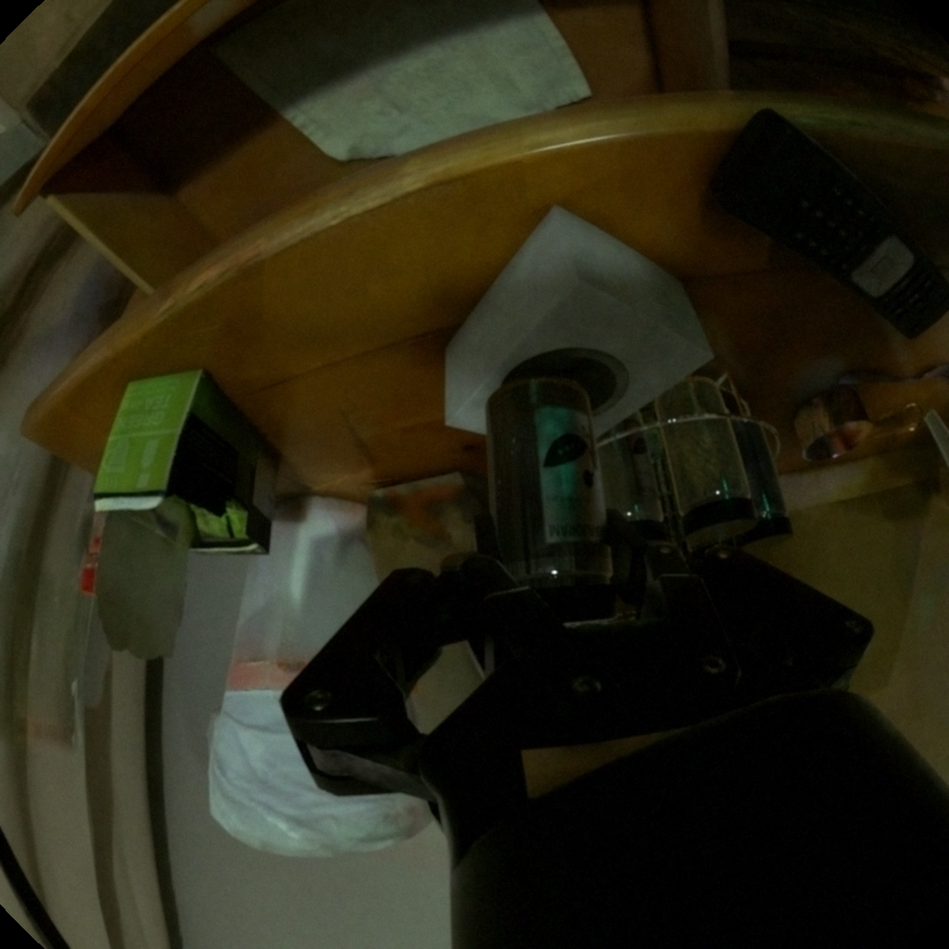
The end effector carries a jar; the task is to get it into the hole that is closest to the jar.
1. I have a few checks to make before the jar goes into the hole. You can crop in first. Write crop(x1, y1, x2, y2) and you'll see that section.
crop(280, 250, 660, 630)
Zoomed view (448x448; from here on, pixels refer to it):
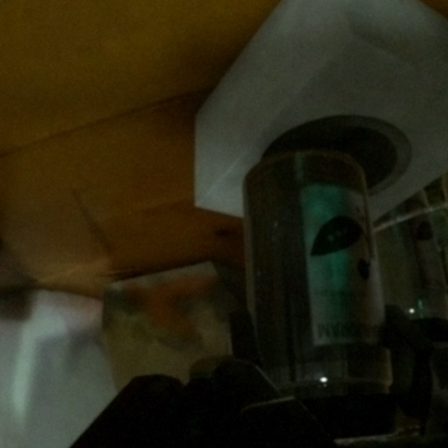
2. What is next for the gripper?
Tilt the jar's back end 4° towards the camera, pivoting on its leading end. Shift the jar 13.0 mm right and 6.9 mm away from the camera. Then slide it straight in.
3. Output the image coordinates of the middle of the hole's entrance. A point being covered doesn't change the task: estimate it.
[336, 165]
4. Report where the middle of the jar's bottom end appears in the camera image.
[302, 178]
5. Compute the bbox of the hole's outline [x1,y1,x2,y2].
[273, 125, 397, 198]
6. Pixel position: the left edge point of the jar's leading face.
[243, 186]
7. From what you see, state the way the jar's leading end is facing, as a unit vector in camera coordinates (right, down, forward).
[-0.04, -0.93, 0.35]
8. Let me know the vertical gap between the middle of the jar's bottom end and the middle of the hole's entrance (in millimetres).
8.4 mm
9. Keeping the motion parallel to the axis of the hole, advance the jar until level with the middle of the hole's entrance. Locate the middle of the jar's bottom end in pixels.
[300, 159]
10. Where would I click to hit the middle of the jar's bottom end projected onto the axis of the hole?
[339, 184]
